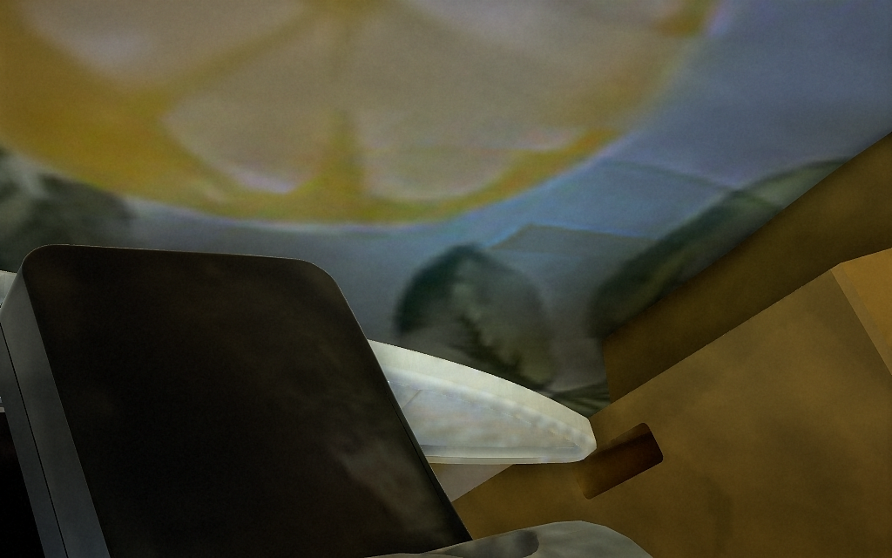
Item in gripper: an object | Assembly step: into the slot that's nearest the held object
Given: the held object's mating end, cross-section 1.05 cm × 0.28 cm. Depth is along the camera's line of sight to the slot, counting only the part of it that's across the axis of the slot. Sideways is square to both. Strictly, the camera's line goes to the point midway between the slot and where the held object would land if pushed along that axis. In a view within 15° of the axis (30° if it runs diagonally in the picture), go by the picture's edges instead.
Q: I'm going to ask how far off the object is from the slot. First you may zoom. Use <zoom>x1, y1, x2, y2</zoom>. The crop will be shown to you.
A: <zoom>300, 98, 760, 558</zoom>
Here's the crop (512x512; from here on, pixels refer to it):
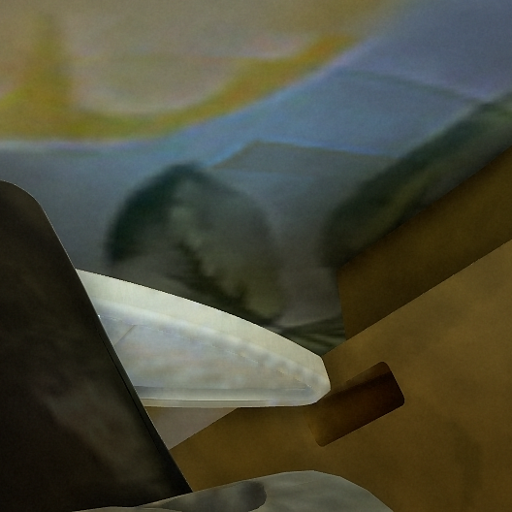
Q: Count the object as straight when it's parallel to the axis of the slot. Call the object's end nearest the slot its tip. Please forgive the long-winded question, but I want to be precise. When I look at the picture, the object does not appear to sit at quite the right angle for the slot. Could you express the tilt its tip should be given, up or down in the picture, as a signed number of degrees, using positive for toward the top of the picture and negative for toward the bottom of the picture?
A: +22.2°
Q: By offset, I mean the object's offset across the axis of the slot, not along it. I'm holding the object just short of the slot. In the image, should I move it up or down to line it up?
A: down
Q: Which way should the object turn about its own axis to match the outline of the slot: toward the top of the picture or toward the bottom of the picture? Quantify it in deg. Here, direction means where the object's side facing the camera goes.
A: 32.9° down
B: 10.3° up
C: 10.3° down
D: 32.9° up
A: C
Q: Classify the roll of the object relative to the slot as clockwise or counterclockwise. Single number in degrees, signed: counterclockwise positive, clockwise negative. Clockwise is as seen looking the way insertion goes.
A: 10.3
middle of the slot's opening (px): (351, 405)
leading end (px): (320, 382)
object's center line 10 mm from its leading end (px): (223, 365)
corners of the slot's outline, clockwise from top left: (299, 408), (385, 359), (407, 403), (319, 448)
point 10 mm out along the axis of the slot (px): (264, 441)
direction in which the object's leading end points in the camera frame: [0.81, 0.21, 0.55]
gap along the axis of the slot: 2.8 mm
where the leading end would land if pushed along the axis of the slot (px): (344, 373)
